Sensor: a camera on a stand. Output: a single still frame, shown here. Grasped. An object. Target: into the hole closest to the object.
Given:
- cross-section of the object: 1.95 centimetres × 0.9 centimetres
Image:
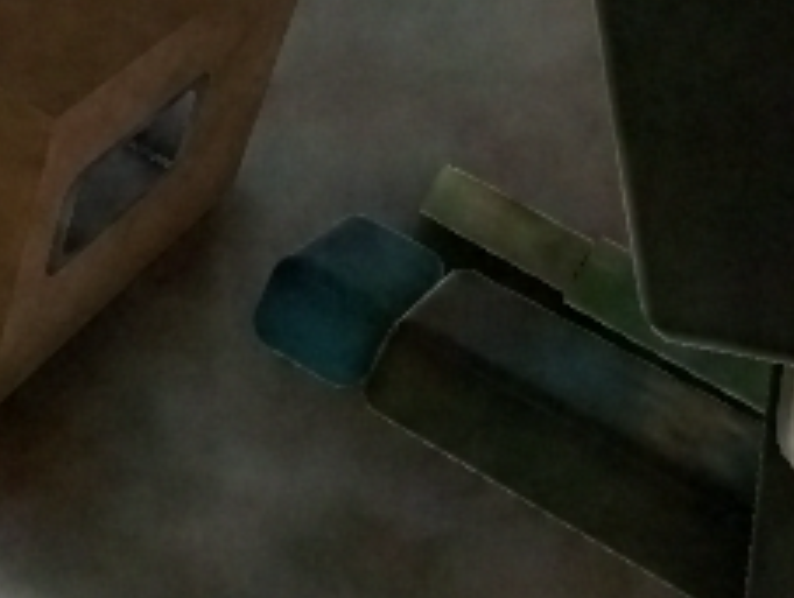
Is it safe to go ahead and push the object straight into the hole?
Not yet. Roll the object 16 degrees counterclockwise, as seen from its rear end. Then guide it straight in.
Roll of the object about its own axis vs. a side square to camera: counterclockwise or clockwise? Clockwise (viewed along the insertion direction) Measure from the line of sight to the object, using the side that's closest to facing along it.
counterclockwise
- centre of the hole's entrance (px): [131, 171]
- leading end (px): [295, 266]
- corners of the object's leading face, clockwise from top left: [272, 253], [350, 201], [316, 277], [236, 336]
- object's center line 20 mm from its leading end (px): [502, 381]
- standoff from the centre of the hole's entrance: 18 mm
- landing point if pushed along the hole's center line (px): [132, 170]
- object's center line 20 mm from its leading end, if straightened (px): [500, 386]
